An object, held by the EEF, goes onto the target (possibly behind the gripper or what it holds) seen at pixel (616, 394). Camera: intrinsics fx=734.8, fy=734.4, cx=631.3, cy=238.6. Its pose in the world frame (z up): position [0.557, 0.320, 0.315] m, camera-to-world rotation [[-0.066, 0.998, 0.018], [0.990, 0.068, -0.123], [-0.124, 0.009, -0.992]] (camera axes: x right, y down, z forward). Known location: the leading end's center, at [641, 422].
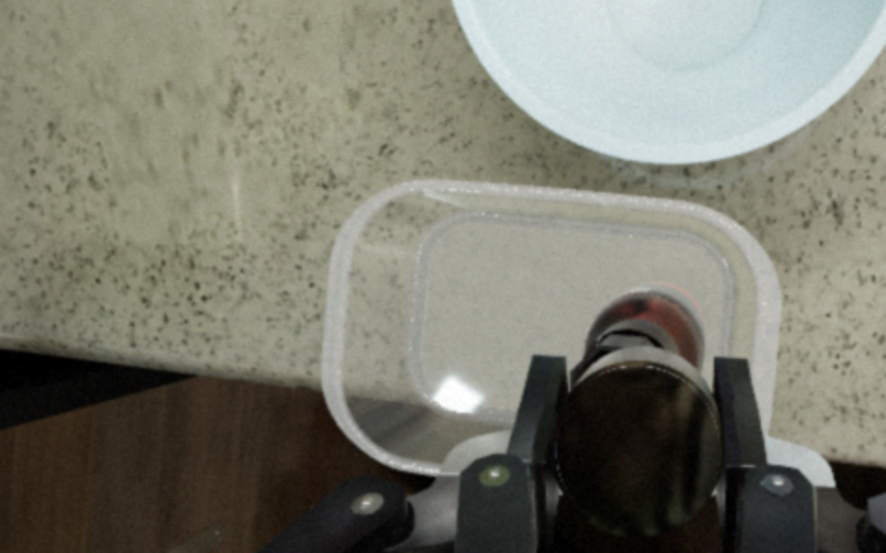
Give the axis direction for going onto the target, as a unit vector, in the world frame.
[0.00, 0.00, -1.00]
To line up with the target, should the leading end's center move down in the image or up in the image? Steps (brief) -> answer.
Leading end at [641, 422], target at [616, 394]
Gap along the axis ≈ 40.9 mm
Pushed straight on, it lands at [657, 384]
Its miss has a component of 10.5 px up in the image
Scale that way ≈ 3.56 px/mm
Offset = 10.5 / 3.56 = 2.9 mm
Answer: down
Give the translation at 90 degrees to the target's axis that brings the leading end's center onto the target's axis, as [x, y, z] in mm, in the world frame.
[3.7, -11.6, 0.0]
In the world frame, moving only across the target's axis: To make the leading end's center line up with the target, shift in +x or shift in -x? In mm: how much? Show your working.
Move right ≈ -11.8 mm, along [-0.07, 1.00, 0.00]
Move down in the image ≈ 2.9 mm, along [1.00, 0.07, 0.00]
x: -11.8 × -0.07 + 2.9 × 1.0 = 3.7 mm
Answer: 3.7 mm +x
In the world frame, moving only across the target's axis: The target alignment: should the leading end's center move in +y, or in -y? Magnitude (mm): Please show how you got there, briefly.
Move right ≈ -11.8 mm, along [-0.07, 1.00, 0.00]
Move down in the image ≈ 2.9 mm, along [1.00, 0.07, 0.00]
y: -11.8 × 1.0 + 2.9 × 0.07 = -11.6 mm
Answer: 11.6 mm -y
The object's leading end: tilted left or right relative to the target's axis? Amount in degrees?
5° left
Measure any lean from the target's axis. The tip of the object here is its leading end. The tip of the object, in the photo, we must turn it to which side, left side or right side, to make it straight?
right
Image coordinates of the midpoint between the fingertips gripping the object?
[641, 393]
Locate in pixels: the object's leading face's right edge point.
[718, 423]
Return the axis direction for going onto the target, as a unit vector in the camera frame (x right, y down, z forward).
[0.12, -0.01, 0.99]
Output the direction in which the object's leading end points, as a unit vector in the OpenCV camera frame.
[0.04, 0.03, 1.00]
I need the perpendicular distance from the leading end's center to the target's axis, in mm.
12.1
